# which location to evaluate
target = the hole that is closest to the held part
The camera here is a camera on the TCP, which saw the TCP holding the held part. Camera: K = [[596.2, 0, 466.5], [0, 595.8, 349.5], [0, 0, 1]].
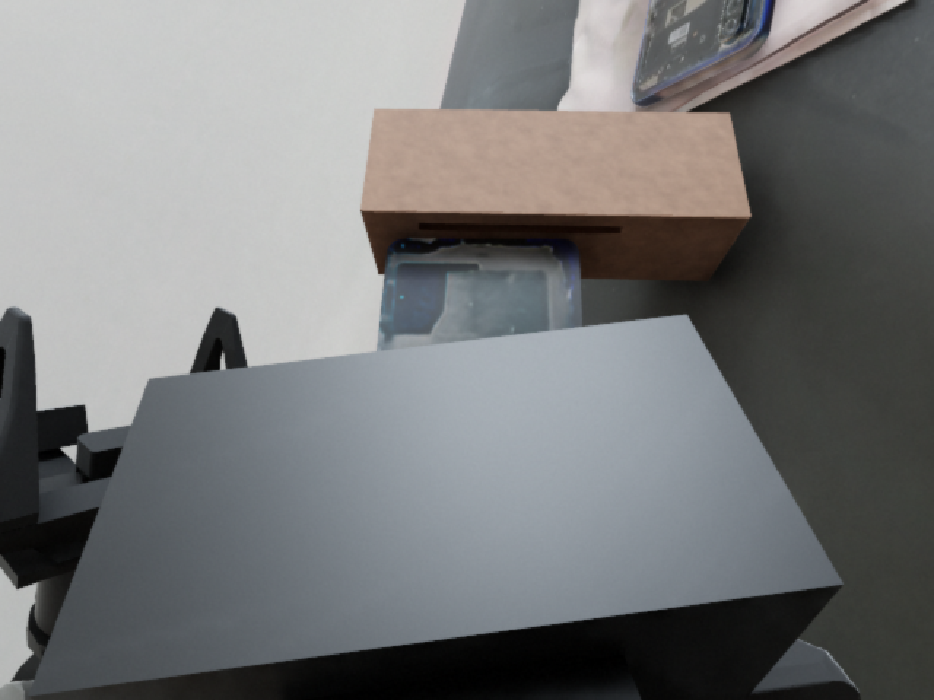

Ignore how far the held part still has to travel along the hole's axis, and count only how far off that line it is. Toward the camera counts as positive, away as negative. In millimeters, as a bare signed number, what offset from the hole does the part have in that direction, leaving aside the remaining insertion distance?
-4.7
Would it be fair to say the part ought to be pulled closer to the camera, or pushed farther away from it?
pulled
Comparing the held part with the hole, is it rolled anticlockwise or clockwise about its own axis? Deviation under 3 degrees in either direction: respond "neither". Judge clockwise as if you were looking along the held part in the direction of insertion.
neither
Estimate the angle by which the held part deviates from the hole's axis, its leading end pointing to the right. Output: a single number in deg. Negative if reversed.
-1
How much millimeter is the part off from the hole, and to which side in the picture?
14.2 mm to the left
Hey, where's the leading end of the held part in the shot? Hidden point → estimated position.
[481, 238]
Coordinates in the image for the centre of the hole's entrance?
[519, 228]
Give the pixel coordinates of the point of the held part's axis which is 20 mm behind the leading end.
[481, 284]
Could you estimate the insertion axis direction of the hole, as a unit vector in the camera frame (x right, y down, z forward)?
[0.03, -0.91, 0.42]
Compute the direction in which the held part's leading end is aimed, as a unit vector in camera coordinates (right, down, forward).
[0.02, -0.91, 0.42]
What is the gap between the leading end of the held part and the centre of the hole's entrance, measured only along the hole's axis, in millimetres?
1.0
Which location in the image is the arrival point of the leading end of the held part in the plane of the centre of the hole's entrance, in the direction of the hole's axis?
[481, 236]
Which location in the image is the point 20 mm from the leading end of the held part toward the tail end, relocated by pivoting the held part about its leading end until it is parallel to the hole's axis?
[480, 283]
